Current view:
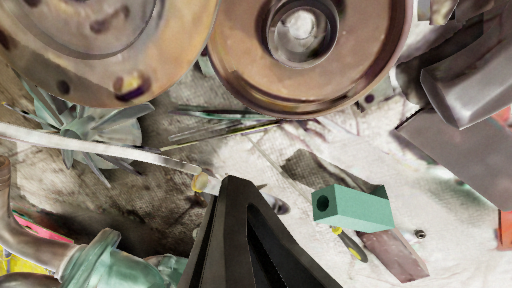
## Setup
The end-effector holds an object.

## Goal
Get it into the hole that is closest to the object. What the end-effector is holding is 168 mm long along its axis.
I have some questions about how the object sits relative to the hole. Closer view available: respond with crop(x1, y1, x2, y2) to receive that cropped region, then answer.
crop(260, 148, 400, 288)
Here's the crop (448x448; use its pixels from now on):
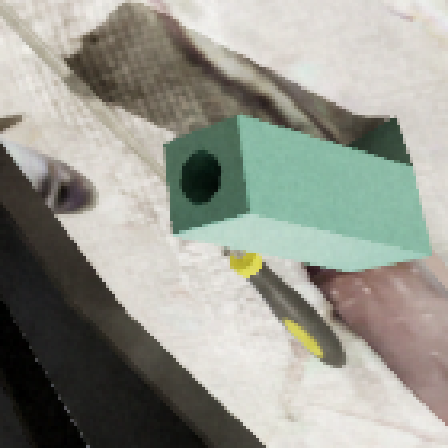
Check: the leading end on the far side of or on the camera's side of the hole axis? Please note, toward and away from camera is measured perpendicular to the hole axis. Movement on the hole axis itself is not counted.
Camera's side
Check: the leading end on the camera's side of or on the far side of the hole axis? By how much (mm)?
Camera's side, 12.1 mm
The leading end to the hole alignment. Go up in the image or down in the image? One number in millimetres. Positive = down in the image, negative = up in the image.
-7.9
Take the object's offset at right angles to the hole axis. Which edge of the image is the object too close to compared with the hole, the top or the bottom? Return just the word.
bottom
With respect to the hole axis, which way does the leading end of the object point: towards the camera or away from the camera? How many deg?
Away, 5.3°
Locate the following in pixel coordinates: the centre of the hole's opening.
(200, 177)
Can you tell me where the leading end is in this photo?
(91, 199)
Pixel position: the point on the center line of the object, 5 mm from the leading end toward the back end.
(69, 192)
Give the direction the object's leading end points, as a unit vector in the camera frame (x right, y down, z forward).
[0.76, 0.34, 0.56]
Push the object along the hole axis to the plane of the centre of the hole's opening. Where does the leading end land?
(240, 231)
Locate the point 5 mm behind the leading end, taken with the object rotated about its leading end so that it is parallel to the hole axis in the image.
(66, 193)
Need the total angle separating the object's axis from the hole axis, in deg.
6.4°
